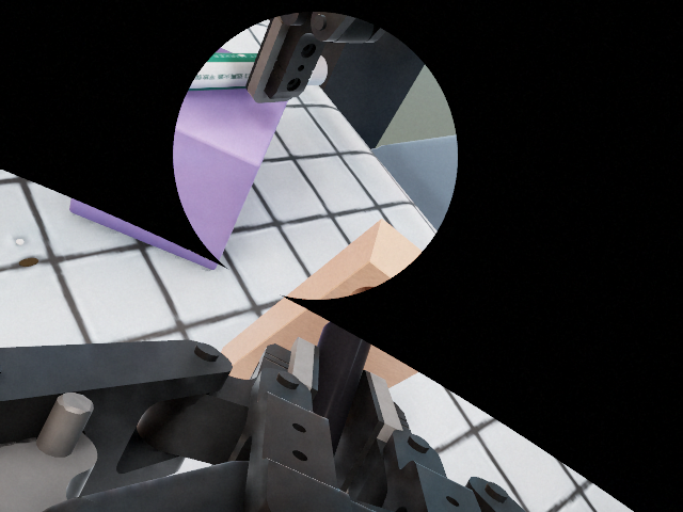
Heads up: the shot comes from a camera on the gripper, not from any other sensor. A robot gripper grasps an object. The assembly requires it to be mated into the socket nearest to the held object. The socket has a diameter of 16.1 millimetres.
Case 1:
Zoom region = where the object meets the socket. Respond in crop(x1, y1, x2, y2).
crop(230, 240, 450, 460)
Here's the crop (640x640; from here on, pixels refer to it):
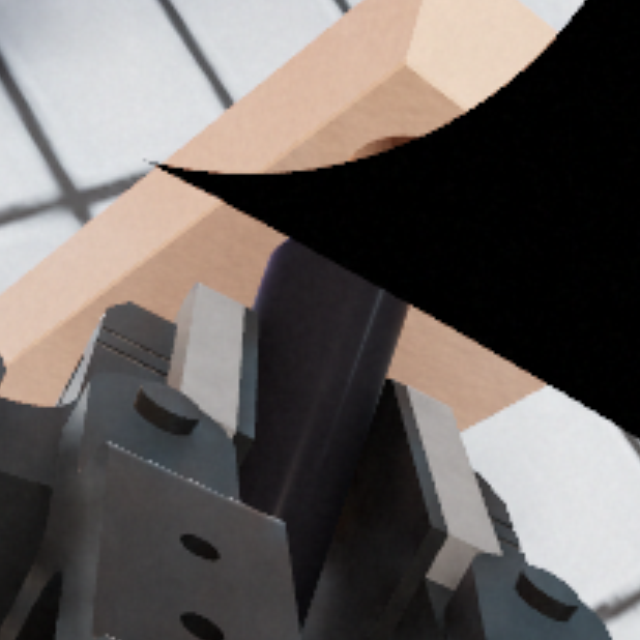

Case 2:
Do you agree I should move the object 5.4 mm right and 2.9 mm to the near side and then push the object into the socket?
No. Tilt the object's tail end 3 degrees right and 5 degrees to the near side, pivoting on its leading end. Then make that move, and guide it straight in.

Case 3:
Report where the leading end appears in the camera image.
(339, 280)

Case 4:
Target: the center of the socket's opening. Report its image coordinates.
(417, 191)

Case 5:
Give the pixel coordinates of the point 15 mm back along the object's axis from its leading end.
(298, 403)

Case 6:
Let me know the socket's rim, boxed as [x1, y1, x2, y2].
[342, 135, 493, 244]

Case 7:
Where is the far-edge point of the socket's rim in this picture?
(403, 240)

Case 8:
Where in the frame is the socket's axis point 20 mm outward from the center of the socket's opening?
(380, 337)

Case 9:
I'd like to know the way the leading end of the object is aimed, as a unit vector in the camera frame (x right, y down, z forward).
[0.27, -0.69, 0.67]

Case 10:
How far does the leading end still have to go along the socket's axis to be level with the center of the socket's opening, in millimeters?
12.0 mm

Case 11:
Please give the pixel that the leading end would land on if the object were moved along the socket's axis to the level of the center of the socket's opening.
(363, 196)

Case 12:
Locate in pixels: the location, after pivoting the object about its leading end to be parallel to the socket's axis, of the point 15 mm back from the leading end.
(306, 398)
